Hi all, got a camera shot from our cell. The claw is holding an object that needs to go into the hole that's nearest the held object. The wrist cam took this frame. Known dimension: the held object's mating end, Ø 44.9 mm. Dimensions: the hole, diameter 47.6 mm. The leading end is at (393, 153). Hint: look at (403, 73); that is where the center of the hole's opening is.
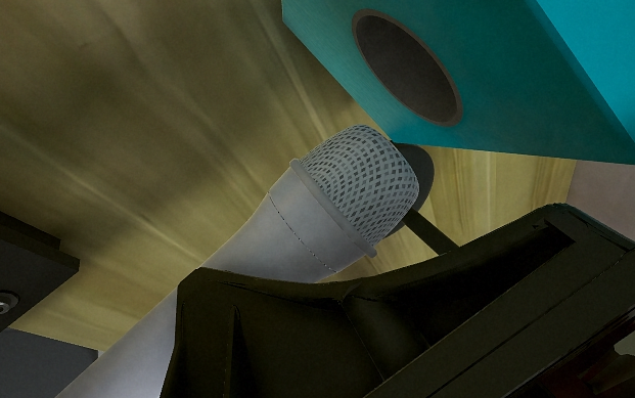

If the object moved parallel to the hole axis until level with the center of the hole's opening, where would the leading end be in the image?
(432, 115)

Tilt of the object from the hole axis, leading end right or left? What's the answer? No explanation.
Right

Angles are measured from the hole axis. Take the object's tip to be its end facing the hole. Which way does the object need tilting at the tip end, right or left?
Left

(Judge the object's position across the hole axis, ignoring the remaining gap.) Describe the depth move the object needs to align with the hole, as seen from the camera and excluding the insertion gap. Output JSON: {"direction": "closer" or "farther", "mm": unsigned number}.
{"direction": "closer", "mm": 9.1}

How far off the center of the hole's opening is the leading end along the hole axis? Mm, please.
20.4 mm

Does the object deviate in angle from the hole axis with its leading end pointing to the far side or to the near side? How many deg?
1° to the far side

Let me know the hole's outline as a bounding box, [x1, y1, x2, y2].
[356, 15, 456, 122]

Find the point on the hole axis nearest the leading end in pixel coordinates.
(362, 115)
